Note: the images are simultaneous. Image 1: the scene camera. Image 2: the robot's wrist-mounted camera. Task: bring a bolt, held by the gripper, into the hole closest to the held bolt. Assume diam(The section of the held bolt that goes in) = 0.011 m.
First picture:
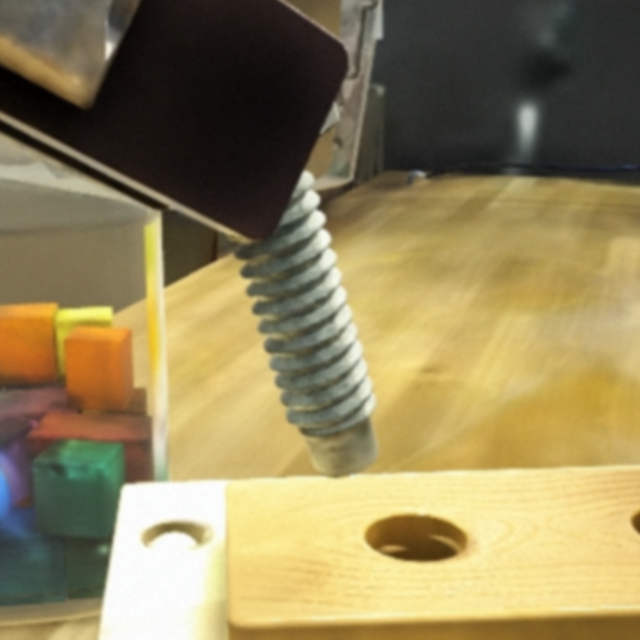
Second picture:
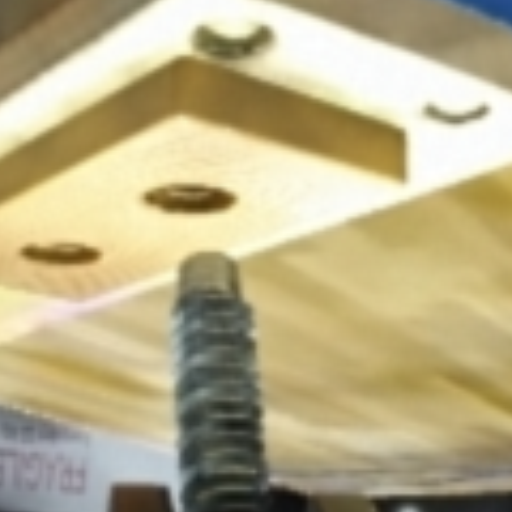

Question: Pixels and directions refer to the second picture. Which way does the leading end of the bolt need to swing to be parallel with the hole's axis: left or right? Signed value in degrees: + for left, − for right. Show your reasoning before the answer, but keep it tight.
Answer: Leading end at (207, 264)
30 mm back along its center line: (222, 468)
If it were straight, that would be at (198, 486)
The difference has a component of 22.1 px right
At about 7.81 px/mm, that's 22.1 / 7.81 = 2.8 mm
Its rear end leans asin(2.8 / 30) = 5° that way, so its leading end points left
Answer: -5
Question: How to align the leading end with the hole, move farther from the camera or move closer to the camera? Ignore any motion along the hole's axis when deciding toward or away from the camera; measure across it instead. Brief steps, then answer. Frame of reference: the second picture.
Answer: The second picture: leading end at (207, 264), hole at (191, 200)
The first picture: leading end at (347, 461), hole at (415, 535)
Let g be the gap along the axis, d the offset away from the second picture's camera, and s the offset to the right in the second picture
s ≈ 2.5 mm
In the second picture it looks 8.6 mm out along the axis: 0.95 g + 0.32 d = 8.6
In the first picture it looks -8.7 mm across the axis (right is positive): 0.69 d - 0.72 s = -8.7
Solving: g = 12.4 mm, d = -10.0 mm
Answer: farther
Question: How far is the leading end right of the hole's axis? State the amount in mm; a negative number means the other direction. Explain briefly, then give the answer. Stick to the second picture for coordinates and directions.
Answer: Leading end at (207, 264), hole at (191, 200)
Gap along the axis ≈ 12.5 mm
Pushed straight in, it lands at (209, 177)
Its miss has a component of 17.9 px right
Scale that way ≈ 7.13 px/mm
Offset = 17.9 / 7.13 = 2.5 mm
Answer: 2.5
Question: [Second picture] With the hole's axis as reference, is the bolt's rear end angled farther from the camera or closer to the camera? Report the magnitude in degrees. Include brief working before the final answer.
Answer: If it were straight, the bolt would be seen about 74° from end-on
It's seen about 58° from end-on
Its rear end leans 74 - 58 = 16° closer to the camera, so its leading end points farther from the camera
Answer: 16 degrees closer
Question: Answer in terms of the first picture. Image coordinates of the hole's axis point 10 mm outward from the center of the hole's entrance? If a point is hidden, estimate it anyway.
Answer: (417, 465)
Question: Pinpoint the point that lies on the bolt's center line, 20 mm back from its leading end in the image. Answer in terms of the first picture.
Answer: (304, 320)
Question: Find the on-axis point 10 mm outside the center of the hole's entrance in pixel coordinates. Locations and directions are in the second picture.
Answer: (189, 267)
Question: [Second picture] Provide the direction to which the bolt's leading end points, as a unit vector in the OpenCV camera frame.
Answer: [0.00, -0.90, 0.44]
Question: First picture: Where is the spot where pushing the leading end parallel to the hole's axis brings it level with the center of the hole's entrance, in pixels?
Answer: (346, 551)
